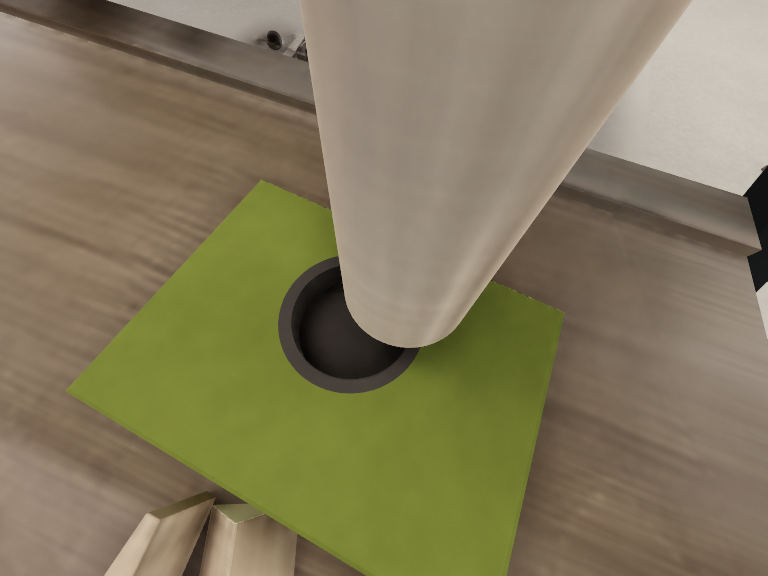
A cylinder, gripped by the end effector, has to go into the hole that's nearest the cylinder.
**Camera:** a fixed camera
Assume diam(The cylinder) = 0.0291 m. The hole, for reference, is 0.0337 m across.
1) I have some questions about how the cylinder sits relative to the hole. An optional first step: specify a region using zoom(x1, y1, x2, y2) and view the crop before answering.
zoom(110, 0, 580, 470)
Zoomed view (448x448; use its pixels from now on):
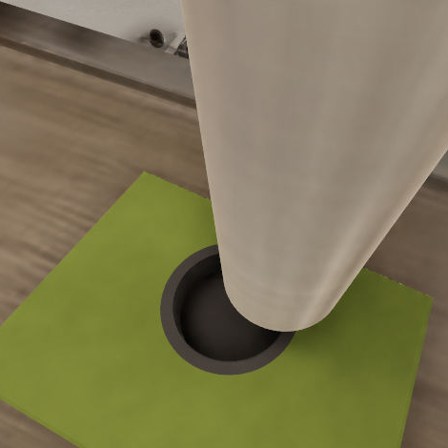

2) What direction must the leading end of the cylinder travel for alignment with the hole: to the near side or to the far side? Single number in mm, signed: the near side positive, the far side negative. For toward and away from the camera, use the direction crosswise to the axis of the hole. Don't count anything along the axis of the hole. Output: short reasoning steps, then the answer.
Lower end at [282, 274], hole at [231, 302]
Gap along the axis ≈ 15.8 mm
Pushed straight in, it lands at [275, 297]
Its miss has a component of 9.9 px to the far side
Scale that way ≈ 3.18 px/mm
Offset = 9.9 / 3.18 = 3.1 mm
Answer: 3.1

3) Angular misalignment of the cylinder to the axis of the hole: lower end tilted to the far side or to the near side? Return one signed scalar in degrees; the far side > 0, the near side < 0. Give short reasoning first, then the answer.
If it were straight, the cylinder would be seen about 27° from end-on
It's seen about 29° from end-on
Its tail end leans 29 - 27 = 2° to the far side, so its lower end points to the near side
Answer: -2

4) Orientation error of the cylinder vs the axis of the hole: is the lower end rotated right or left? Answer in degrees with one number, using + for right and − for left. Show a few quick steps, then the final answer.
Lower end at [282, 274]
30 mm back along its center line: [303, 184]
If it were straight, that would be at [308, 191]
The difference has a component of 5.1 px left
At about 6.42 px/mm, that's 5.1 / 6.42 = 0.8 mm
Its tail end leans asin(0.8 / 30) = 2° that way, so its lower end points right
Answer: 2

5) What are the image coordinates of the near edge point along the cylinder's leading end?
[278, 331]

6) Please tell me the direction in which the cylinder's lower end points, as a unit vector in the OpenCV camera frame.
[-0.05, 0.47, 0.88]
